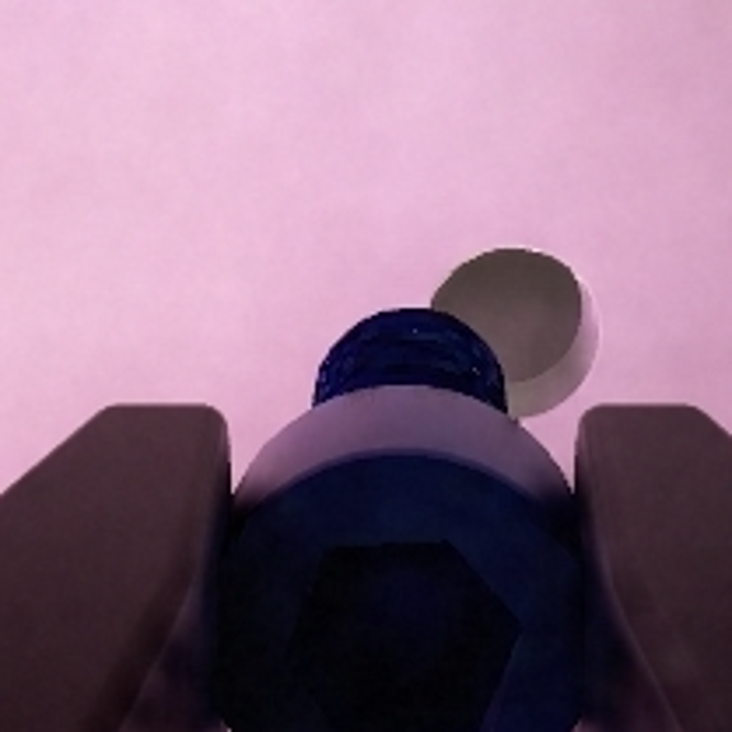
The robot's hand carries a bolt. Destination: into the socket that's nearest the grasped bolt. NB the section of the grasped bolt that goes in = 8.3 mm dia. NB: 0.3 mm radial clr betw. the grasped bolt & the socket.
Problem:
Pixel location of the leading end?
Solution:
(410, 396)

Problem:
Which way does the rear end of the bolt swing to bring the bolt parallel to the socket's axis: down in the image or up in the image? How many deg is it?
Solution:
8° up

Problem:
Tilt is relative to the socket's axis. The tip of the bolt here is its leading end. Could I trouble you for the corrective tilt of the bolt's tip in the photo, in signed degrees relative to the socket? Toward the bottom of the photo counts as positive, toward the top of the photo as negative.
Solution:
+8°

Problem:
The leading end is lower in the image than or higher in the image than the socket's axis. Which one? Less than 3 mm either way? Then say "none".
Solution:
none

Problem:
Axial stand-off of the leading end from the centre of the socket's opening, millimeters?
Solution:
Hard to tell from nearly end-on: about 20 to 34 mm. A side view would settle it.

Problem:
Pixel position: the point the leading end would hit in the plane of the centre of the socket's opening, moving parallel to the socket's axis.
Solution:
(417, 337)

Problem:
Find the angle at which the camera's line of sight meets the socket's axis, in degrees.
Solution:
6

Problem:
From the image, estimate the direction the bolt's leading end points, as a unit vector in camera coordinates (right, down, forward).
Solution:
[-0.04, -0.22, 0.97]
